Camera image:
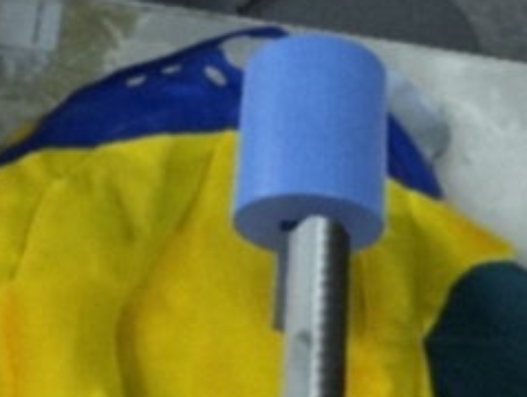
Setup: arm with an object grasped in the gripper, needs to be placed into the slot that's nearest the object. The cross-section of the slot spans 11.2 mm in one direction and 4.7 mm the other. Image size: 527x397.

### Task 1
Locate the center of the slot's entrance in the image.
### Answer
[308, 227]

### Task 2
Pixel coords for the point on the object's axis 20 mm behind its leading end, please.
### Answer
[316, 326]

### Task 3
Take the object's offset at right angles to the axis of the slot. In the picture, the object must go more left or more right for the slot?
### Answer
More left

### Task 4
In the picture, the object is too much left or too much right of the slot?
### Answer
Too much right

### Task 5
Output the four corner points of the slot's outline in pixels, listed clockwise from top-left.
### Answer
[280, 220], [338, 225], [335, 234], [278, 230]

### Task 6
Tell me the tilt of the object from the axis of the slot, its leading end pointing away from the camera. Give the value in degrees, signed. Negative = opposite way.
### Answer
-3

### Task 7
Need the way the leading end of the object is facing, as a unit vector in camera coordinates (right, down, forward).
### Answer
[0.04, -0.92, 0.40]

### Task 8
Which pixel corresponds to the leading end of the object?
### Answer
[320, 221]

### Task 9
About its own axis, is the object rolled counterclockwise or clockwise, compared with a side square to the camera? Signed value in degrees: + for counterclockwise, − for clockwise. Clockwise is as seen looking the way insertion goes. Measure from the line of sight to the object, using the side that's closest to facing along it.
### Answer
-20

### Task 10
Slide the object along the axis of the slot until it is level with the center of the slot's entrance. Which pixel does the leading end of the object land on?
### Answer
[321, 210]

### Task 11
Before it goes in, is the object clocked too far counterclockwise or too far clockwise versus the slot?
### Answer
clockwise

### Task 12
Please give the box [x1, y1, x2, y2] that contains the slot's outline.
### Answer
[278, 220, 338, 234]

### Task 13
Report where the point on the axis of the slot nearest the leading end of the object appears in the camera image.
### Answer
[307, 238]

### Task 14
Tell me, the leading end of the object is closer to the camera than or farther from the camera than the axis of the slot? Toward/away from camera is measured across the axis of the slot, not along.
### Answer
closer

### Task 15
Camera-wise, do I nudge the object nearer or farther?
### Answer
farther
